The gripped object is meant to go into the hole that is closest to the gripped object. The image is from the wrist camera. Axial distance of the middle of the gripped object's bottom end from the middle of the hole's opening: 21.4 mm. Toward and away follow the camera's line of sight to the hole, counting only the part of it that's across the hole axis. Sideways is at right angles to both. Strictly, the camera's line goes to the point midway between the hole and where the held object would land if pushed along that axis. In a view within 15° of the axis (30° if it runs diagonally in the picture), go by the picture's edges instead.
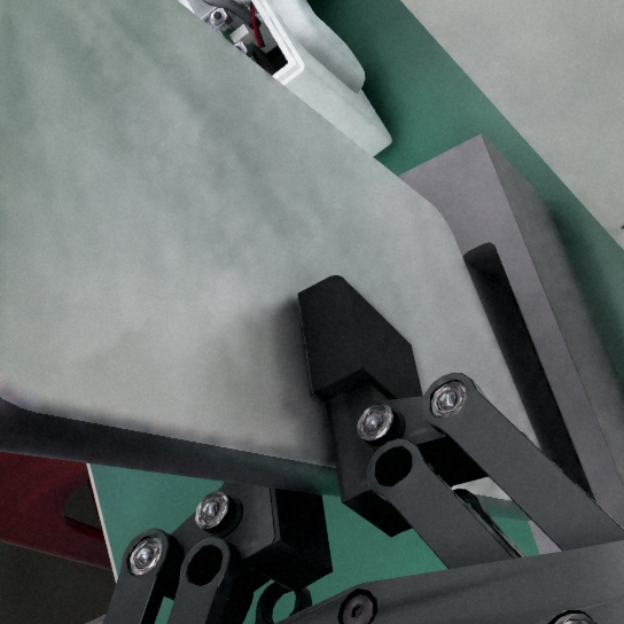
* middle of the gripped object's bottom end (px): x=487, y=362
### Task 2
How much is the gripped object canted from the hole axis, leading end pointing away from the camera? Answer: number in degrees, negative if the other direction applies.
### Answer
0.6
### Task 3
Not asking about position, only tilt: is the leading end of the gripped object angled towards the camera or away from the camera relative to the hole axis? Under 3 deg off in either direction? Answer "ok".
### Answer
ok
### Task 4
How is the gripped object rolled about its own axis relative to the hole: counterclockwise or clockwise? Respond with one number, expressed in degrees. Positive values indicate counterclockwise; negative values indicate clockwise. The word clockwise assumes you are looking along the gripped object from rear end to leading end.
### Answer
1.2
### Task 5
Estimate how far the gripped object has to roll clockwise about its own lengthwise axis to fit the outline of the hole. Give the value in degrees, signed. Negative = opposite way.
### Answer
1.2
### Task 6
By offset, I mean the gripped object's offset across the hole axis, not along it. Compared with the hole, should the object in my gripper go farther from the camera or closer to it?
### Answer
It should go closer to the camera.
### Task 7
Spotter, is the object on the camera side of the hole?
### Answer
No
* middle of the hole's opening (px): x=529, y=384
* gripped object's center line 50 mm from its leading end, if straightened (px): x=394, y=315
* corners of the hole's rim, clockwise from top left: x=460, y=255, x=492, y=239, x=605, y=524, x=569, y=540
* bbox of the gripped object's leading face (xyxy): [420, 226, 560, 509]
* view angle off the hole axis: 20.6 deg
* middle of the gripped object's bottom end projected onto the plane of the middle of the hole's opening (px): x=517, y=378
